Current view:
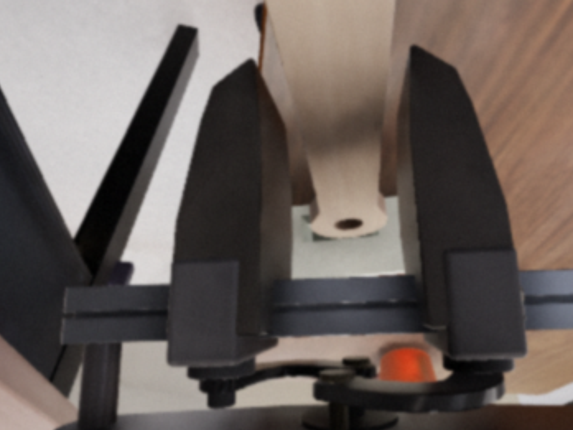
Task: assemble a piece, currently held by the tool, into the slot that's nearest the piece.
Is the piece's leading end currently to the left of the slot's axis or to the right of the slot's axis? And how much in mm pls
Right, 3.7 mm
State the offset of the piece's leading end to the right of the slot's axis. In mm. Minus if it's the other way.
3.7
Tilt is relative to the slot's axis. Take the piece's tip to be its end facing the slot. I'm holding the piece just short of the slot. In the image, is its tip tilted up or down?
Down
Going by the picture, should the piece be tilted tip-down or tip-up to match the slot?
tip-up
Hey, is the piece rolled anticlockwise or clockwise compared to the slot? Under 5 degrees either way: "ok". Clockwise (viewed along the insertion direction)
ok
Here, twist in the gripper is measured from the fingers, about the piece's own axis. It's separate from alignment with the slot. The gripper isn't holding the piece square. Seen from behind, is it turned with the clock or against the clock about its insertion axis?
It's turned against the clock.
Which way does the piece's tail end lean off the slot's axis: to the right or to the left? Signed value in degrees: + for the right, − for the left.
-1
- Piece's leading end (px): (349, 228)
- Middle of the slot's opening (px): (339, 225)
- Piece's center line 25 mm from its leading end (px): (346, 198)
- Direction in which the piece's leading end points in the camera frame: [0.05, 0.34, 0.94]
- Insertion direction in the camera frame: [0.03, 0.12, 0.99]
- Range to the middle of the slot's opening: 14.6 cm
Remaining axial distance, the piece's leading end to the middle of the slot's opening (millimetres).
Can't tell exactly when looking along the axis: about 0 to 10 mm. A look from the side would settle it.
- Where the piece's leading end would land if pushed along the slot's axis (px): (349, 230)
